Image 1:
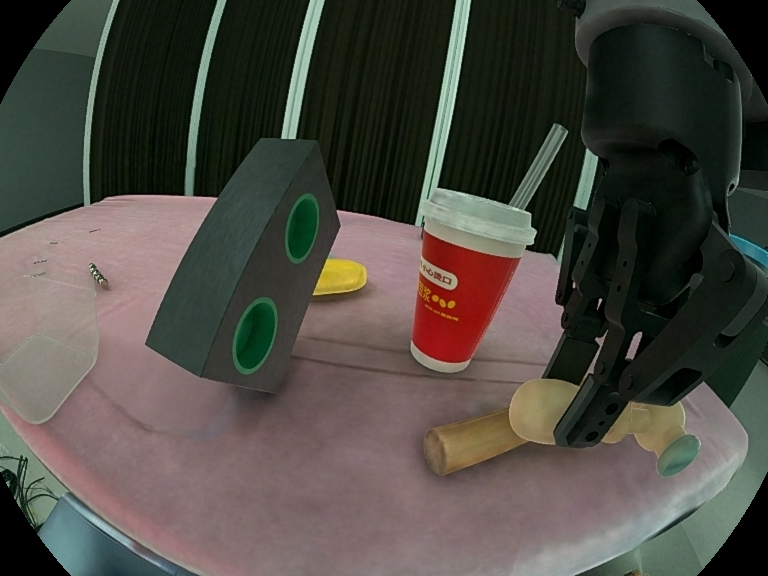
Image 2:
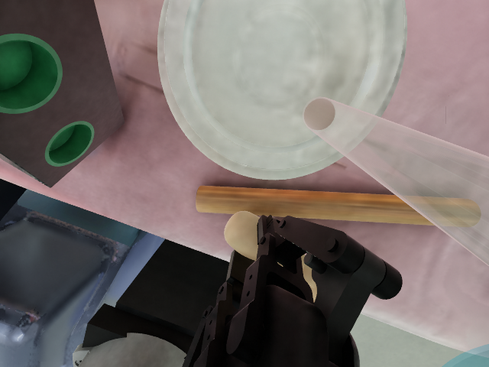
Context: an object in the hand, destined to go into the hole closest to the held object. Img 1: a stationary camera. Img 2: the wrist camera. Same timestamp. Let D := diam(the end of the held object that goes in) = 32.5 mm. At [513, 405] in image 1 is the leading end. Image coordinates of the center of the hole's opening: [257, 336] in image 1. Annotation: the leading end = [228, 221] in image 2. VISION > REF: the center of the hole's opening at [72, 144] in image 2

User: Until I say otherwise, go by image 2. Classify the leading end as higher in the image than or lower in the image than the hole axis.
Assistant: Higher
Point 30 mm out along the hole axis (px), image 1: [312, 355]
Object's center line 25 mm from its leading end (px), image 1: [555, 412]
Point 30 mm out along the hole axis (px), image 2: [109, 167]
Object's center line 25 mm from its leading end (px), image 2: [253, 237]
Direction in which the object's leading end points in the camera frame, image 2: [-0.82, -0.56, -0.11]
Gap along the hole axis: 128.6 mm
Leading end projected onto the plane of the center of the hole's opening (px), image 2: [86, 130]
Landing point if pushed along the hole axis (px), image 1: [269, 340]
